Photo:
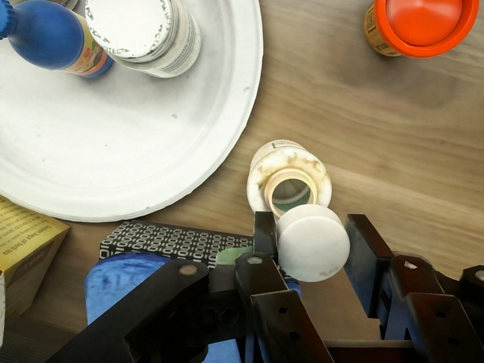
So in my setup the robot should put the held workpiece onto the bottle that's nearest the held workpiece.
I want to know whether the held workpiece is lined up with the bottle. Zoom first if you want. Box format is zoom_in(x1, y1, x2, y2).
zoom_in(210, 150, 380, 320)
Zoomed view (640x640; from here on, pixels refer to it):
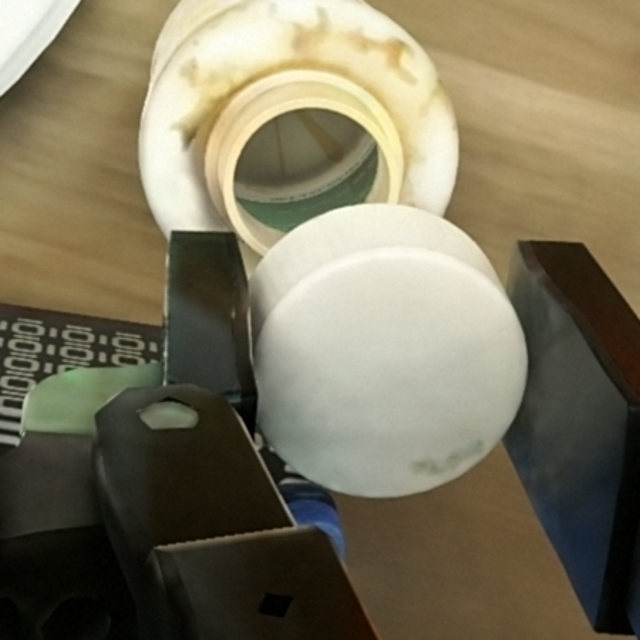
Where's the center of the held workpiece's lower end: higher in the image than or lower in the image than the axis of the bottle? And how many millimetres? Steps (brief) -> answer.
Leading end at [369, 327], bottle at [311, 185]
Gap along the axis ≈ 33.1 mm
Pushed straight on, it lands at [338, 247]
Its miss has a component of 61.8 px toward the bottom of the picture
Scale that way ≈ 8.1 px/mm
Offset = 61.8 / 8.1 = 7.6 mm
Answer: Lower, 7.6 mm
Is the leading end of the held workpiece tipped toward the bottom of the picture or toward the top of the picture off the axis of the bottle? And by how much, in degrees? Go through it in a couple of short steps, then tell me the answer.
Leading end at [369, 327]
10 mm back along its center line: [386, 373]
If it were straight, that would be at [381, 358]
The difference has a component of 15.9 px toward the bottom of the picture
At about 10.07 px/mm, that's 15.9 / 10.07 = 1.6 mm
Its tail end leans asin(1.6 / 10) = 9° that way, so its leading end points toward the top of the picture
Answer: Up, 9 degrees
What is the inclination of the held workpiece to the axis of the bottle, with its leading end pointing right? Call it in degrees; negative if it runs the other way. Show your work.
Leading end at [369, 327]
10 mm back along its center line: [386, 373]
If it were straight, that would be at [381, 358]
The difference has a component of 5.7 px right
At about 10.51 px/mm, that's 5.7 / 10.51 = 0.5 mm
Its tail end leans asin(0.5 / 10) = 3° that way, so its leading end points left
Answer: -3
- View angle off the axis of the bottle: 13 degrees
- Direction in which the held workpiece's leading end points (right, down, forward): [-0.02, -0.32, 0.95]
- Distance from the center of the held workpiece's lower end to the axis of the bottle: 8.4 mm
